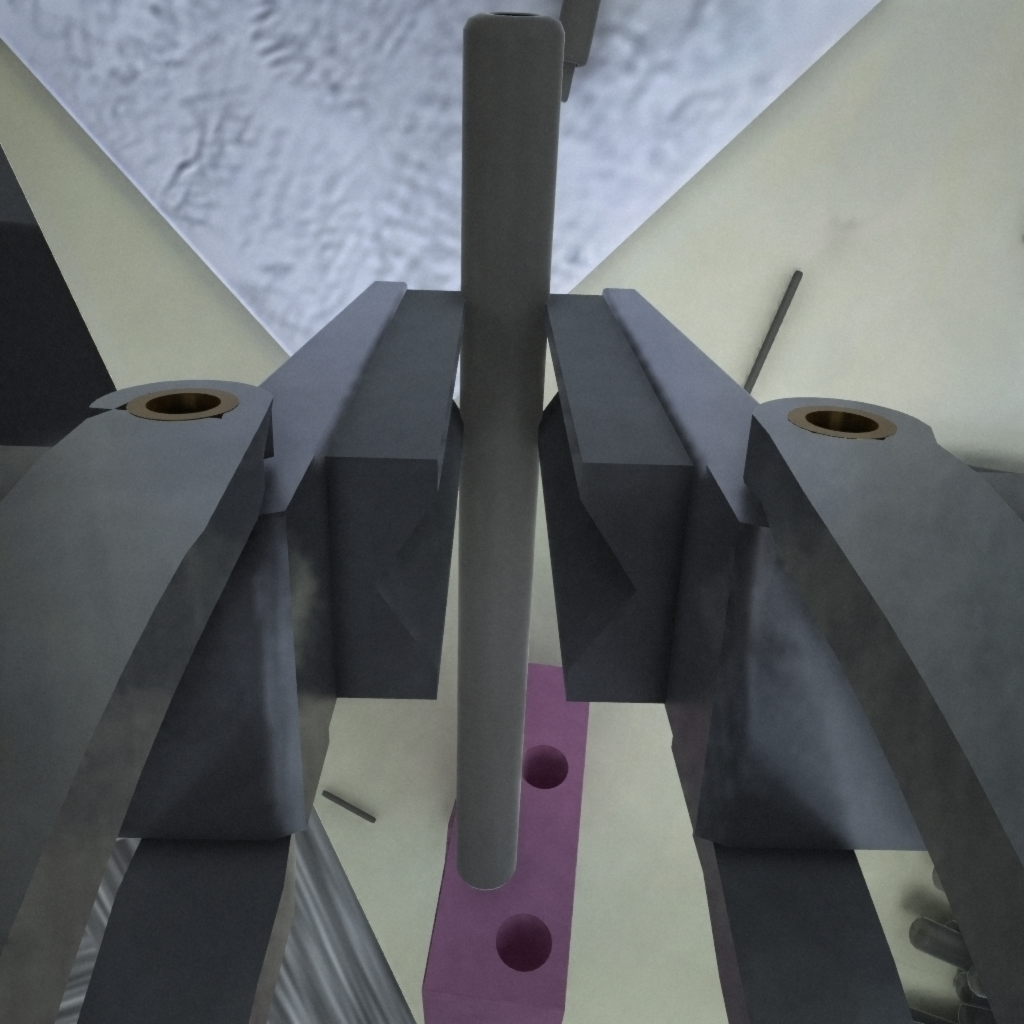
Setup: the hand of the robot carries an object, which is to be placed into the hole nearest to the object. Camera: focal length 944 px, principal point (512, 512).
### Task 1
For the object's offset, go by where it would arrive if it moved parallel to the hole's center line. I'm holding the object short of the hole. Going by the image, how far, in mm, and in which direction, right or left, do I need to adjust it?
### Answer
9 mm, right

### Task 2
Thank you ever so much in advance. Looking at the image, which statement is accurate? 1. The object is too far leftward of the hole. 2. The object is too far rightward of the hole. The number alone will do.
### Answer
1

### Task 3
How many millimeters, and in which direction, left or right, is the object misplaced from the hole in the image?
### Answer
9 mm, left

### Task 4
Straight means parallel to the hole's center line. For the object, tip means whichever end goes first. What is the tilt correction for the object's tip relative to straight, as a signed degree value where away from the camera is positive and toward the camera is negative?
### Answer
+14°

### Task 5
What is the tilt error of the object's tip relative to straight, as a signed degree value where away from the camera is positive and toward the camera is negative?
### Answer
-14°

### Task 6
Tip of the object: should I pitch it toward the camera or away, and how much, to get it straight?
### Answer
Away, 14°

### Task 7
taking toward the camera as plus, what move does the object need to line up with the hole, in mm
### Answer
-5 mm
